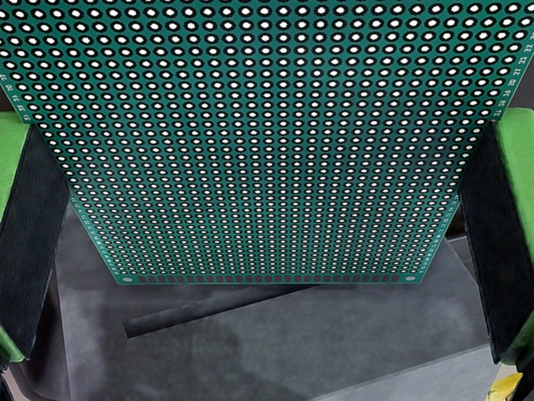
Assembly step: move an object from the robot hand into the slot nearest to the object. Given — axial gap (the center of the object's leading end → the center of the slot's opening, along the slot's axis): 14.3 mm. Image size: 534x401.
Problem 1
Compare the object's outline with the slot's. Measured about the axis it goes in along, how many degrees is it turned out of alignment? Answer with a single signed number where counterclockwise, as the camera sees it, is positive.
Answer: -18 degrees

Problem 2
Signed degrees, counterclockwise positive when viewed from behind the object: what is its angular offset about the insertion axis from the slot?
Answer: -18

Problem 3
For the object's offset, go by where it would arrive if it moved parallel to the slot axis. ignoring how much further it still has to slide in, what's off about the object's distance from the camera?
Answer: it's too close

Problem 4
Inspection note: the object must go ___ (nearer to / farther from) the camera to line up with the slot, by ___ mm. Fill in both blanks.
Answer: Farther from, 7.3 mm

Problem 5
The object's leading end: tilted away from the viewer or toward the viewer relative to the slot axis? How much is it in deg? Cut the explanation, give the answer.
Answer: away, 14 degrees
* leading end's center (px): (268, 281)
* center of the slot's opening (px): (268, 290)
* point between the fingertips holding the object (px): (264, 112)
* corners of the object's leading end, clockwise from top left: (119, 278), (419, 277), (420, 283), (118, 284)
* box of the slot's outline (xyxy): [122, 246, 406, 339]
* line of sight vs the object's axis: 22 degrees
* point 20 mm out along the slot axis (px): (267, 246)
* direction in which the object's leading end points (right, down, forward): [0.02, 0.49, 0.87]
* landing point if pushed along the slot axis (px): (269, 311)
